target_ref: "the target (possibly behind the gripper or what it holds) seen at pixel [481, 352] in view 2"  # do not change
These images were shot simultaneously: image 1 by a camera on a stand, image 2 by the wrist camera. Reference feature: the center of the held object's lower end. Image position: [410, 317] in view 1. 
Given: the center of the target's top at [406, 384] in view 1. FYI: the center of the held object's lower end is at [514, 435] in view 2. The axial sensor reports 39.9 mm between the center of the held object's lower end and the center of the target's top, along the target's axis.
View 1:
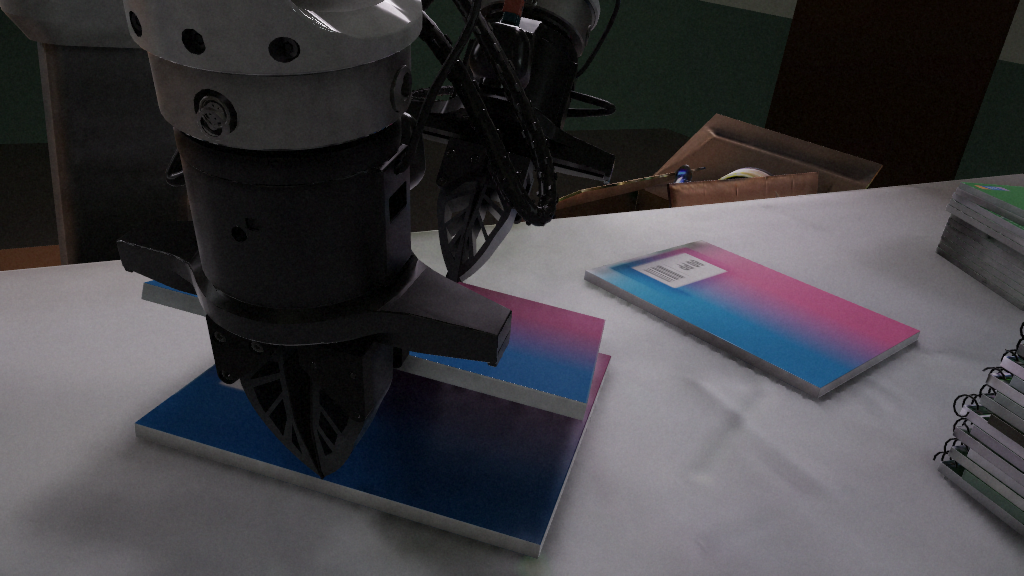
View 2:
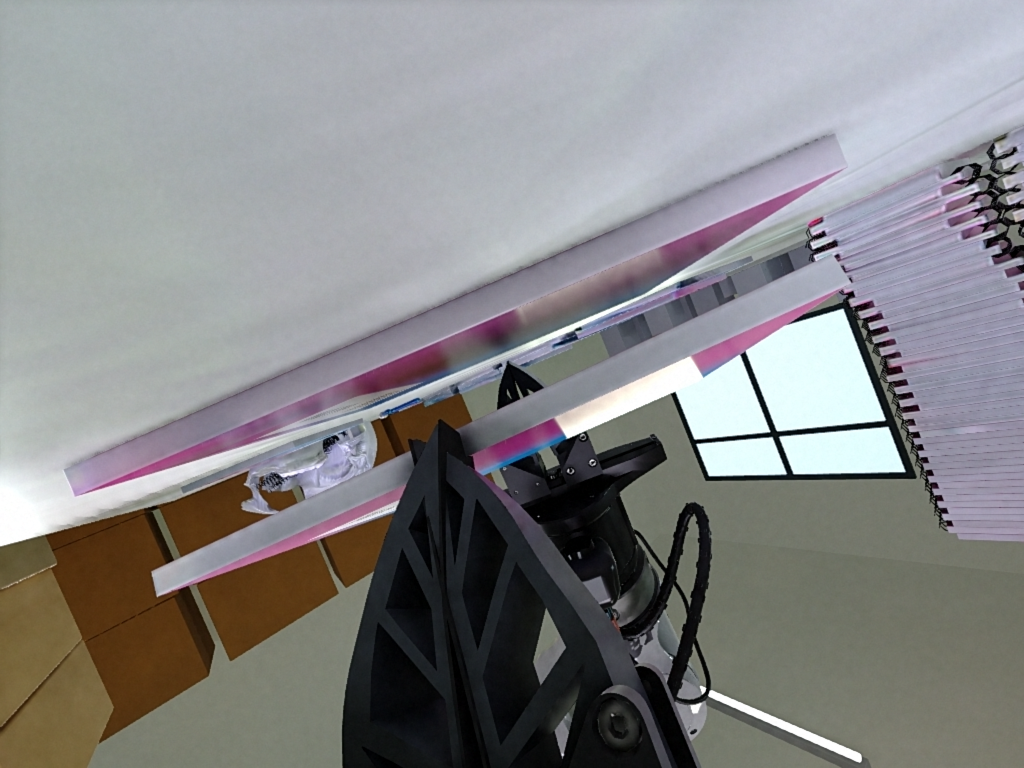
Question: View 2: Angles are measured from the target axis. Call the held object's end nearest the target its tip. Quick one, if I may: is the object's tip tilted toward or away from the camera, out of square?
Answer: Away

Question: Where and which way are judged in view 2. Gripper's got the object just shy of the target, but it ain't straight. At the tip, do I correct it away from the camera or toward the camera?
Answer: Toward

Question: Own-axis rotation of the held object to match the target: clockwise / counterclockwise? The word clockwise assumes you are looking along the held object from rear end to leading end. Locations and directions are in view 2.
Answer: Clockwise

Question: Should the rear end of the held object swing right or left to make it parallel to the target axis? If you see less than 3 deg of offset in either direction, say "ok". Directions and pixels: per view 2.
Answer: ok
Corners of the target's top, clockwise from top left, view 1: [133, 423], [321, 284], [612, 355], [540, 545]
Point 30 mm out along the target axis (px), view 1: [410, 335]
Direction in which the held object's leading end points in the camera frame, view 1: [-0.22, 0.95, 0.20]
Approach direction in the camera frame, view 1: [-0.13, 0.91, 0.41]
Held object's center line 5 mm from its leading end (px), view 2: [519, 446]
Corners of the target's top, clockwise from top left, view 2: [72, 497], [851, 165], [644, 294], [370, 408]
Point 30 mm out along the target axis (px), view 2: [507, 414]
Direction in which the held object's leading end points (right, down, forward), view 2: [-0.39, -0.90, 0.20]
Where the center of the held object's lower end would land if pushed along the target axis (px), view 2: [480, 352]
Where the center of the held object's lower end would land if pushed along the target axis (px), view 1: [405, 384]

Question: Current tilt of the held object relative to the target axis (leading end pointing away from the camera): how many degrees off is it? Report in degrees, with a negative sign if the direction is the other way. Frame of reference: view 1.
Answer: -12

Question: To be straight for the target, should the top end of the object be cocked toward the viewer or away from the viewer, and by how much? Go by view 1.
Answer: Toward the viewer, 12°
